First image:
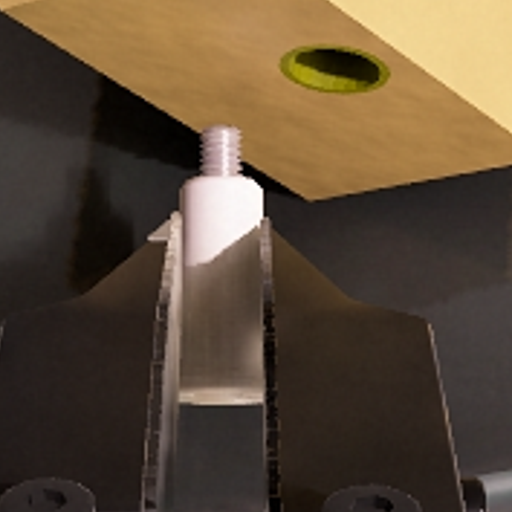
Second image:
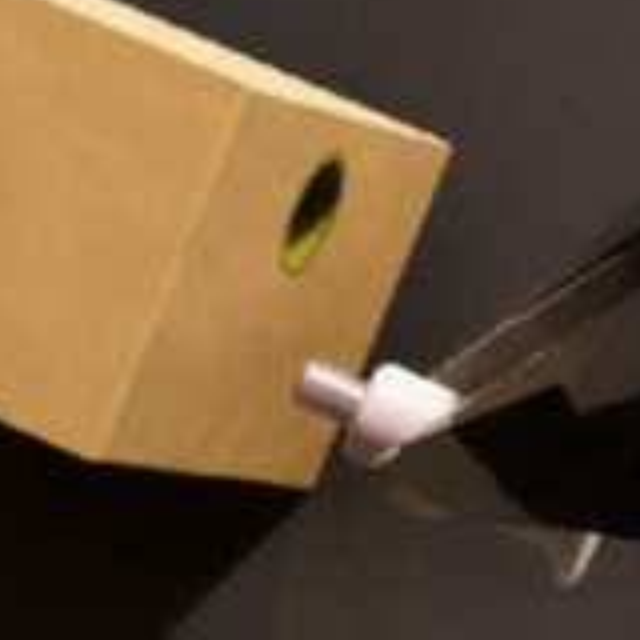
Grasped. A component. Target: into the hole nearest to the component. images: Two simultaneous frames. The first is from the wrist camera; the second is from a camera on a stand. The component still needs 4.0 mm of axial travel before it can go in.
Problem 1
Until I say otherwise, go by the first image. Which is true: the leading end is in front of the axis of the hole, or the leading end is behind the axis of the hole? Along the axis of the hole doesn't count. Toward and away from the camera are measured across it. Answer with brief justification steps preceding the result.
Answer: The first image: leading end at [220, 127], hole at [334, 69]
The second image: leading end at [297, 378], hole at [313, 213]
Let g be the gap along the axis, d the offset away from the first image's camera, and s the offset to the right in the first image
s ≈ -9.3 mm
In the first image it looks 6.1 mm out along the axis: 0.9 g + 0.43 d + 0.01 s = 6.1
In the second image it looks 11.1 mm across the axis (down is positive): 0.6 d - 0.8 s = 11.1
Solving: g = 4.0 mm, d = 6.1 mm
Answer: behind

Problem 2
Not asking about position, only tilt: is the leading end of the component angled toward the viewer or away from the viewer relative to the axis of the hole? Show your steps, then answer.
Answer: If it were straight, the component would be seen about 66° from end-on
It's seen about 77° from end-on
Its back end leans 77 - 66 = 11° away from the viewer, so its leading end points toward the viewer
Answer: toward

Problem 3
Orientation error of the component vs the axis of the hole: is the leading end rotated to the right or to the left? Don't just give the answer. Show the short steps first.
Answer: Leading end at [220, 127]
20 mm back along its center line: [220, 356]
If it were straight, that would be at [192, 344]
The difference has a component of 28.8 px to the right
At about 11.83 px/mm, that's 28.8 / 11.83 = 2.4 mm
Its back end leans asin(2.4 / 20) = 7° that way, so its leading end points to the left
Answer: left
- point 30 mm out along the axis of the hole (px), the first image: [298, 408]
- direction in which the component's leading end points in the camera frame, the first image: [0.01, -0.95, 0.32]
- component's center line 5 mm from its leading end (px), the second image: [362, 407]
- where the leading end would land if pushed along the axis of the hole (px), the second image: [248, 357]
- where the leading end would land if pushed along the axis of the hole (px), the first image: [226, 86]
